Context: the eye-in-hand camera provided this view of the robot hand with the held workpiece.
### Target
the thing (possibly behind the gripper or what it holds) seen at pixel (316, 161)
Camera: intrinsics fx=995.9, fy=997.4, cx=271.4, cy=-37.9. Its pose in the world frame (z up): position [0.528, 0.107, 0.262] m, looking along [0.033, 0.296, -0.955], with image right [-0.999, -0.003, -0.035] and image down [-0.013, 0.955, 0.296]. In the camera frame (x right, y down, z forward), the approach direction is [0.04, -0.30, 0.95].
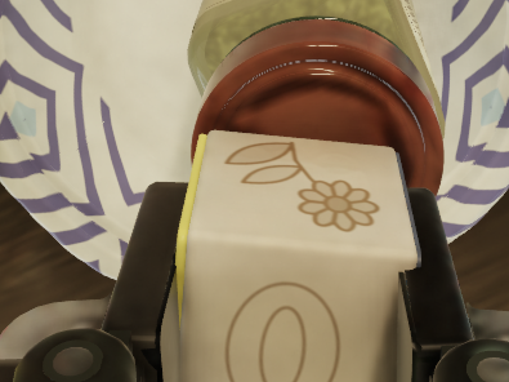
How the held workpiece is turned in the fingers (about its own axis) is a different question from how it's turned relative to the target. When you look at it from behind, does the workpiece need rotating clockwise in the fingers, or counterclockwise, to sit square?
counterclockwise

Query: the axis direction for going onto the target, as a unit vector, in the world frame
[0.00, 0.00, -1.00]

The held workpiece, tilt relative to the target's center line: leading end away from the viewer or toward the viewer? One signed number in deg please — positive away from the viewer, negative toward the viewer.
2

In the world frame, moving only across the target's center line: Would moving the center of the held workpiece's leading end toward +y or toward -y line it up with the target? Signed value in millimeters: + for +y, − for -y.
0.2

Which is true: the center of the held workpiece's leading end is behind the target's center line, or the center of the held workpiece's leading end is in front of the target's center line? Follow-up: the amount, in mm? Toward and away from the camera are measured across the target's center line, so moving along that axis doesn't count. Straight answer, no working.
0.2 mm in front

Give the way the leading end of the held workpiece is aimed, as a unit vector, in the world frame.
[0.01, 0.04, -1.00]

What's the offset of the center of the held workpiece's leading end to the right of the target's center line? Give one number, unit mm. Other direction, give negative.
-4.3

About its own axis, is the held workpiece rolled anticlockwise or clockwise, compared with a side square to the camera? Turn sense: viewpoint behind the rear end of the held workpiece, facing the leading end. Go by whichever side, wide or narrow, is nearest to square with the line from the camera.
Clockwise

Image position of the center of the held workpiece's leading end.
[289, 226]

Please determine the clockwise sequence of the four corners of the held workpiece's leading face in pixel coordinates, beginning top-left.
[200, 126], [398, 145], [374, 320], [186, 303]

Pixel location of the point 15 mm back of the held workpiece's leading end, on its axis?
[288, 282]

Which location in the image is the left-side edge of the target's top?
[189, 159]

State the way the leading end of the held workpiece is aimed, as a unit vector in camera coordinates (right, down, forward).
[0.02, -0.26, 0.97]

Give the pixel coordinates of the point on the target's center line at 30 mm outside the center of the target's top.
[318, 264]

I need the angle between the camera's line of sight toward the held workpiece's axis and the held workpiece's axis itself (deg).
30

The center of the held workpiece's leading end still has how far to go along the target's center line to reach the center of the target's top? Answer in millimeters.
20.6 mm

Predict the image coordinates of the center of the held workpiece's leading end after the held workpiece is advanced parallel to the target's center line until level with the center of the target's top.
[291, 160]

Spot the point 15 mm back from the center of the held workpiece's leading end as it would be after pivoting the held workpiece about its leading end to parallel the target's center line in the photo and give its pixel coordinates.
[287, 286]
